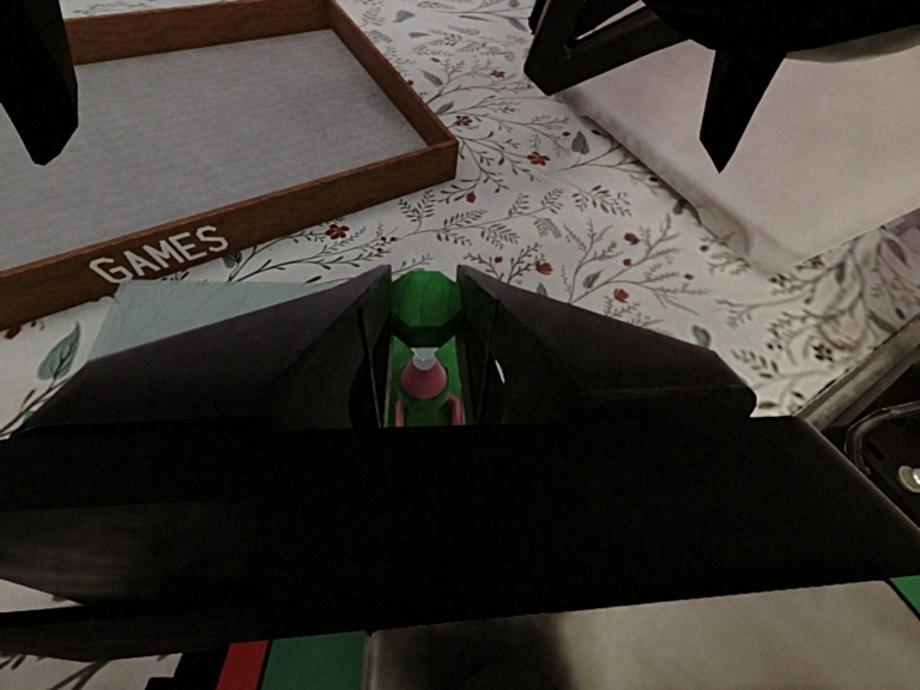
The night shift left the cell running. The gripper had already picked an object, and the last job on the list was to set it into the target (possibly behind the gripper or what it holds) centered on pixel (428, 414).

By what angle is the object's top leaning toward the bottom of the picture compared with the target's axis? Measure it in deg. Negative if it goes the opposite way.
-8
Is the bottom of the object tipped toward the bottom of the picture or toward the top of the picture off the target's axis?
down
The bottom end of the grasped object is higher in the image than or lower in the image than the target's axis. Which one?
higher
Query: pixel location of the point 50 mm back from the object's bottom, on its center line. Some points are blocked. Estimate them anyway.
(424, 324)
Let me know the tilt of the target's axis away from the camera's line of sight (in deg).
13 deg
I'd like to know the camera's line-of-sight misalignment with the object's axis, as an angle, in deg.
25 deg
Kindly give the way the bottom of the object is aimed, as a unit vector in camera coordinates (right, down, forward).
[-0.10, 0.55, 0.83]
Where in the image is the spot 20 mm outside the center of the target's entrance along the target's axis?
(430, 404)
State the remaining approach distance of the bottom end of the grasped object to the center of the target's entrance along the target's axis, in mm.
Unclear from nearly end-on: probably 7 to 25 mm. A side view would help.
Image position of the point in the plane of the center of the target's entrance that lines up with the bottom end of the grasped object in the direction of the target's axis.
(423, 400)
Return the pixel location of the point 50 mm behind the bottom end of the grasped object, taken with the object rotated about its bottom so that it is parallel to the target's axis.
(426, 343)
